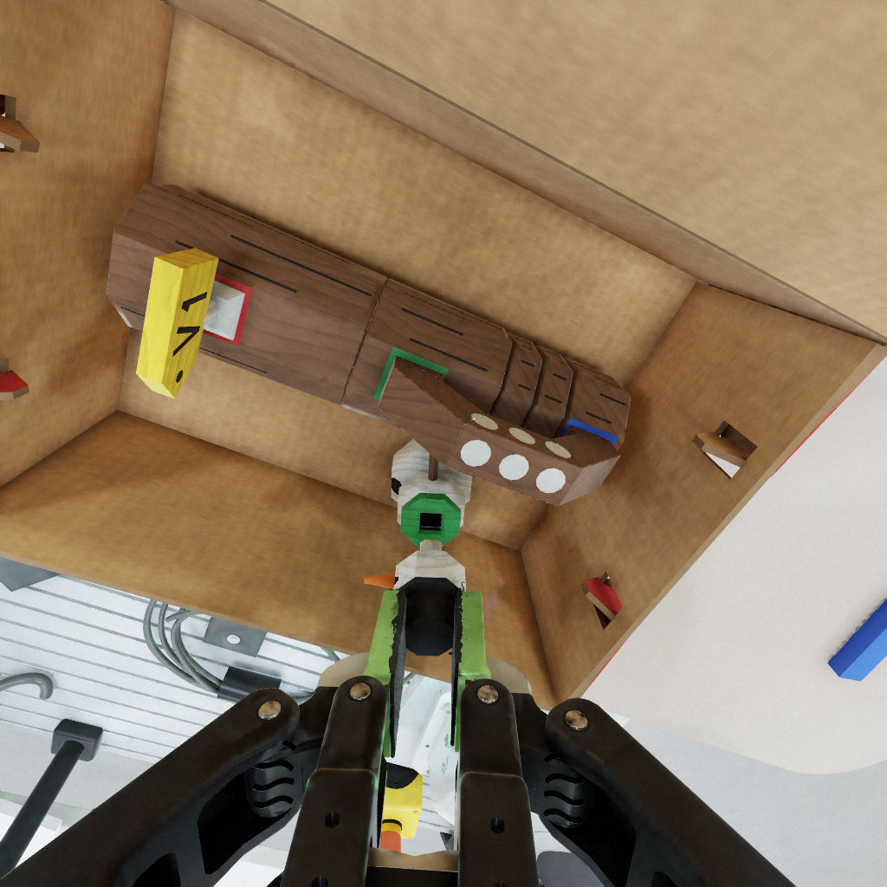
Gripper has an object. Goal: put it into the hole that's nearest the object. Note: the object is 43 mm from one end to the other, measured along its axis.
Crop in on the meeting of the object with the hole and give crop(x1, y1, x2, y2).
crop(360, 480, 490, 610)
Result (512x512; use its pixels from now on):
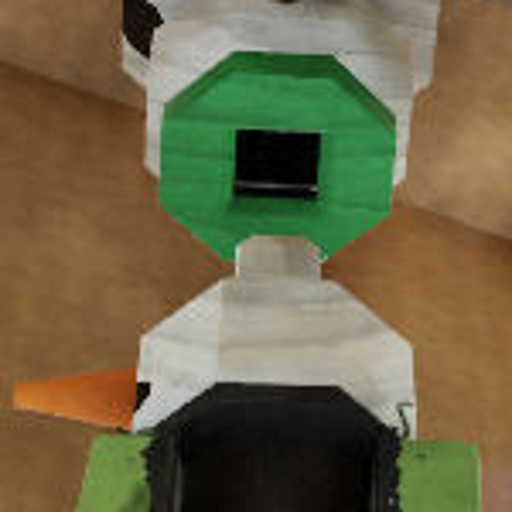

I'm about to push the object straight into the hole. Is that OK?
Not yet. Shift the object 2.5 mm to the far side. Then push it straight in.
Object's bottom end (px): (277, 256)
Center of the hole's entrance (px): (276, 172)
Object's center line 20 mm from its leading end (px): (274, 407)
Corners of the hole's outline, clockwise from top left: (230, 130), (328, 135), (322, 213), (226, 208)
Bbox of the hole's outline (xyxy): [226, 130, 328, 213]
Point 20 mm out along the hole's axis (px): (274, 297)
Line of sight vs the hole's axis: 37.0°
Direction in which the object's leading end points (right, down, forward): [-0.01, -0.49, 0.87]
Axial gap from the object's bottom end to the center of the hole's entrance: 16.8 mm
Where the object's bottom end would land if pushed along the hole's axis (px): (279, 153)
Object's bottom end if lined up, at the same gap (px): (274, 276)
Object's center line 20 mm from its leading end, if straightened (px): (275, 402)
